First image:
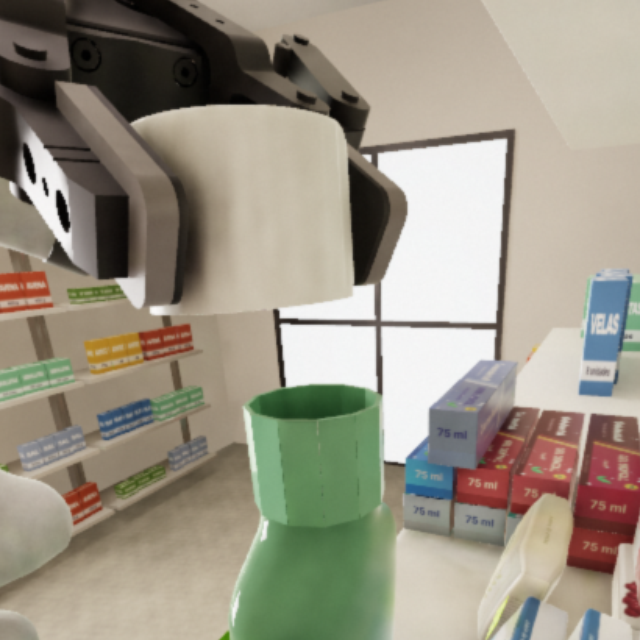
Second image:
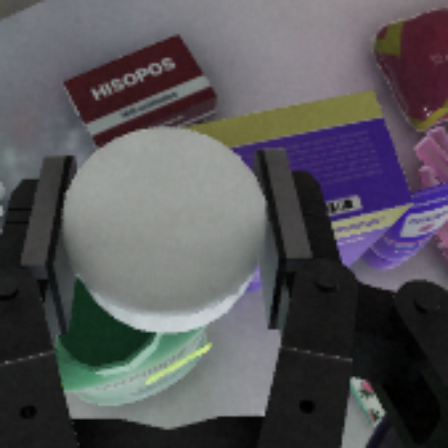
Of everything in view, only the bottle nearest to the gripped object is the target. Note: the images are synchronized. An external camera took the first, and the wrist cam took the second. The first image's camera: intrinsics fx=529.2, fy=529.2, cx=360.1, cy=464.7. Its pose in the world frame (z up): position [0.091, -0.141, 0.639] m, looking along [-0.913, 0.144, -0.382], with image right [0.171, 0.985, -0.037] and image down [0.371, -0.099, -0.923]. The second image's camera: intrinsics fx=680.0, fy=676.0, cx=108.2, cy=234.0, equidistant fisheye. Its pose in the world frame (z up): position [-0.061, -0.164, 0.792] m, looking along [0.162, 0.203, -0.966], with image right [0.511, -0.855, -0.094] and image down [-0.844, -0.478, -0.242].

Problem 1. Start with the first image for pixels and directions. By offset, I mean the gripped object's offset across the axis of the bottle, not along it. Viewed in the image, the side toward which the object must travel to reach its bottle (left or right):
Right
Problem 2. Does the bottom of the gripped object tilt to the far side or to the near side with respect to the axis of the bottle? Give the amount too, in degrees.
1.3 degrees to the near side
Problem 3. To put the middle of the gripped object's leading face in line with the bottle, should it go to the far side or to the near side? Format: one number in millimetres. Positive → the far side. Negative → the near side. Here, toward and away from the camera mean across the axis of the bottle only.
19.2
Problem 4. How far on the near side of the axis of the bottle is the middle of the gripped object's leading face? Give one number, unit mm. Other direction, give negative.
19.2
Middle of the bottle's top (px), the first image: (313, 400)
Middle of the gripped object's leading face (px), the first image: (256, 304)
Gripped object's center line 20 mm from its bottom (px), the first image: (242, 201)
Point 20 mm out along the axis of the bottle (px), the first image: (307, 324)
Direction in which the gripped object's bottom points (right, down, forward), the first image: [0.06, 0.93, 0.36]
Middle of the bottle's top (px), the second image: (97, 307)
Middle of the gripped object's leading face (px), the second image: (166, 250)
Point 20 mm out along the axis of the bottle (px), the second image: (89, 296)
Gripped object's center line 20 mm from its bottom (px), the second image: (166, 233)
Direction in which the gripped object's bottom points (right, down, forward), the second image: [0.09, 0.21, 0.97]
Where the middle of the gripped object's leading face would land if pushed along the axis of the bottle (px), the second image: (167, 271)
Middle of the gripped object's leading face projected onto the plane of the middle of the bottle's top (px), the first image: (269, 425)
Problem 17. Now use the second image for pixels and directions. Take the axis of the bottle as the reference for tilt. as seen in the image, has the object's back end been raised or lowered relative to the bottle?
it's been lowered.
